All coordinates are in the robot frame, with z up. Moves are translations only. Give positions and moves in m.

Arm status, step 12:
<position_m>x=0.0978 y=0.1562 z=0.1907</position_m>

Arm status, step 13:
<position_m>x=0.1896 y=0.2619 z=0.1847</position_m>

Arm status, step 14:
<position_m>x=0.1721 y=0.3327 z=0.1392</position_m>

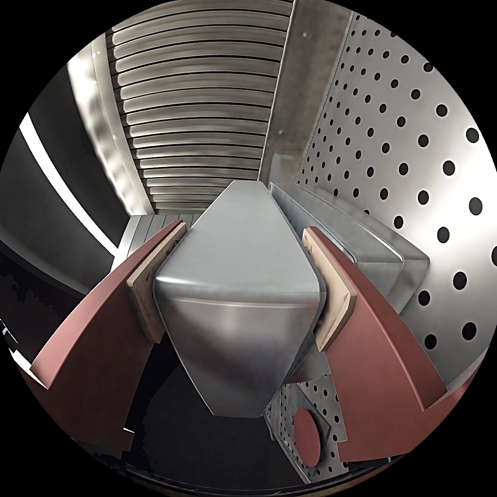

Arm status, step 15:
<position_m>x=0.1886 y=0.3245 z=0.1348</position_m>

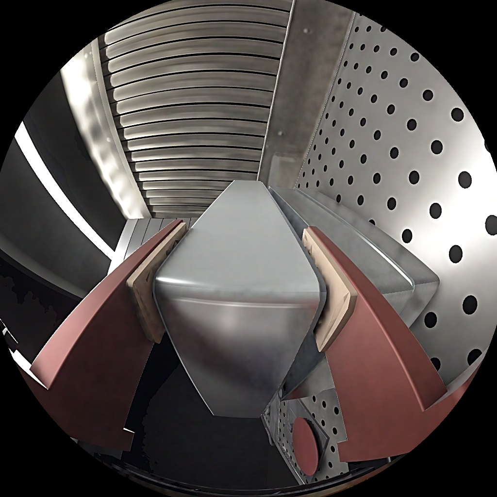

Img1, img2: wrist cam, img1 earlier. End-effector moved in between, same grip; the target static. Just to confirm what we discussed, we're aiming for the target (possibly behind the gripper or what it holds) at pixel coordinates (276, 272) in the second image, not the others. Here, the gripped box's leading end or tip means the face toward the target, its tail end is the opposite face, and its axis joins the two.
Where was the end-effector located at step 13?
x=0.1896 y=0.2619 z=0.1847
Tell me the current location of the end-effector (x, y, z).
x=0.1886 y=0.3245 z=0.1348
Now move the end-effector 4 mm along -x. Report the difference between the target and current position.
x=-0.0040 y=0.0000 z=0.0000
